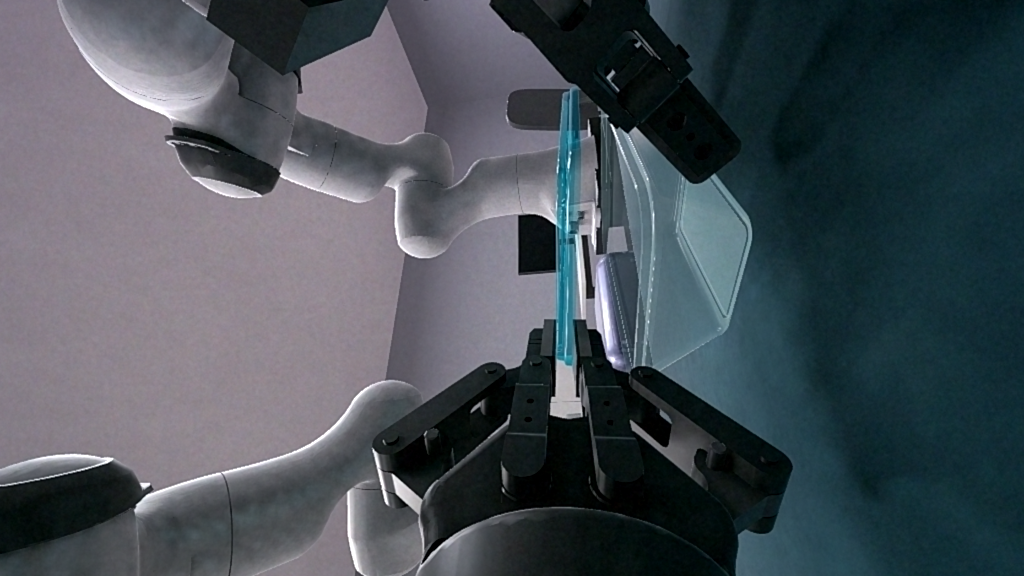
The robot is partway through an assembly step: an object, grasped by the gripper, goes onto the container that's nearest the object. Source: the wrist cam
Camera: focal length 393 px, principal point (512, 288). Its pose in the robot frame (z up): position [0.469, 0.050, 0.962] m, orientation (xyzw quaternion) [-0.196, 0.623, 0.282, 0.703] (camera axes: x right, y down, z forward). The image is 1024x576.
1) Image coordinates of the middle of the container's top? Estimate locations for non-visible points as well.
(615, 235)
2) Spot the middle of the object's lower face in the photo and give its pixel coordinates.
(575, 221)
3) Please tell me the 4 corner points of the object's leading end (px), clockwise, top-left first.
(577, 78), (582, 173), (572, 391), (572, 241)
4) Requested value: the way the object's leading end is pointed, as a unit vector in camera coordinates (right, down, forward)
[0.99, 0.02, -0.14]
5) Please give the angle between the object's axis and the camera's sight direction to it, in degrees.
88.9°
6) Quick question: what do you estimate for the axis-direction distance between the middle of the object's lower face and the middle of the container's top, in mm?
21.3 mm
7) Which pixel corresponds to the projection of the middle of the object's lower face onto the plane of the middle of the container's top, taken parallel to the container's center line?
(613, 218)
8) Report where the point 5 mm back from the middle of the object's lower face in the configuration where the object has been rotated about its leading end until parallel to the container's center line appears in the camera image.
(566, 222)
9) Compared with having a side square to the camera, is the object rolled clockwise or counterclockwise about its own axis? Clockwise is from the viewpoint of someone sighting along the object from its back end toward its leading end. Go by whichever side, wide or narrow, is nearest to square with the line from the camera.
Clockwise
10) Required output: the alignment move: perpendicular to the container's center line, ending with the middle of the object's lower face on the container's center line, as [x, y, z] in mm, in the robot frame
[-9.0, 5.6, 0.0]
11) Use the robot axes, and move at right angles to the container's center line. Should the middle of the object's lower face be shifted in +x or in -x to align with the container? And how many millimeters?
-x, 9.0 mm
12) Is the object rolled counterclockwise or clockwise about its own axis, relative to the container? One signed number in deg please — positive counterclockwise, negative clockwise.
1.1
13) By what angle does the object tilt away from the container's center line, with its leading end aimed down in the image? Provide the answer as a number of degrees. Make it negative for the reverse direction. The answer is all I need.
5.6
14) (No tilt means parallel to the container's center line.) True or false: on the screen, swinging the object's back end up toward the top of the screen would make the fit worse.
True
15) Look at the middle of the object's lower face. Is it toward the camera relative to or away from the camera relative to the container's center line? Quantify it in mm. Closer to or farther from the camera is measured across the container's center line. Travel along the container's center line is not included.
Can't tell exactly from this view: somewhere between 11.0 mm toward and 9.0 mm away. A closer look or another angle would help.
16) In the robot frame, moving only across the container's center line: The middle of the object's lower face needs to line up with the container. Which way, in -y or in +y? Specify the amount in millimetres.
+y, 5.6 mm
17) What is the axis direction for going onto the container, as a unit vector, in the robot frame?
[0.00, 0.00, -1.00]
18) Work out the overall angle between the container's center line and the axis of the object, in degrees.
5.6°
